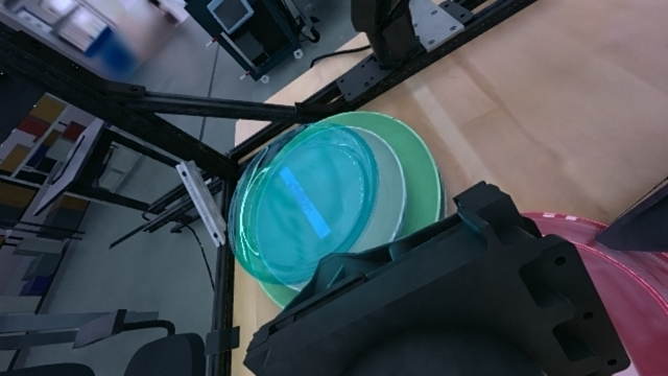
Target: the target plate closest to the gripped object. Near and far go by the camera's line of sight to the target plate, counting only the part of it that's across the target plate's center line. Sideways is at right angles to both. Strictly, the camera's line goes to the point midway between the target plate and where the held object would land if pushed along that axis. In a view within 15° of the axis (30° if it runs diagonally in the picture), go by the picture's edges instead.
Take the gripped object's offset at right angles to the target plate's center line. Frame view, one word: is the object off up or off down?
down
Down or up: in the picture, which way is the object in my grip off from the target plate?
down
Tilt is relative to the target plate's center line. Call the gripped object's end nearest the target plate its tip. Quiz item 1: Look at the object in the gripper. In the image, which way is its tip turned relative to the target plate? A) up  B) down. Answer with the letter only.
B
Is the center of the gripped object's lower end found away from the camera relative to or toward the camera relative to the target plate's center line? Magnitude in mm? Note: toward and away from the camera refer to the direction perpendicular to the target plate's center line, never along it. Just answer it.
17.3 mm toward
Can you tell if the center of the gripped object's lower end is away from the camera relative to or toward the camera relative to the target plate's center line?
Toward
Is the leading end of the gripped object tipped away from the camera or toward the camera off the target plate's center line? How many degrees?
3 degrees away
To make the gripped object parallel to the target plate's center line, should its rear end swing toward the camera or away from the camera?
Away
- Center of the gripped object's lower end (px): (302, 197)
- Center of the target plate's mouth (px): (318, 199)
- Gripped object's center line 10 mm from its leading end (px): (296, 193)
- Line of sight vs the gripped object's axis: 40 degrees
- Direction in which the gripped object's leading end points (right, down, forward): [0.41, 0.41, 0.81]
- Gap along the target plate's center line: 42.2 mm
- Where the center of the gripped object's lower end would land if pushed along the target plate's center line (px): (324, 211)
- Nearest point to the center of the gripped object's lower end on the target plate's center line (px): (296, 184)
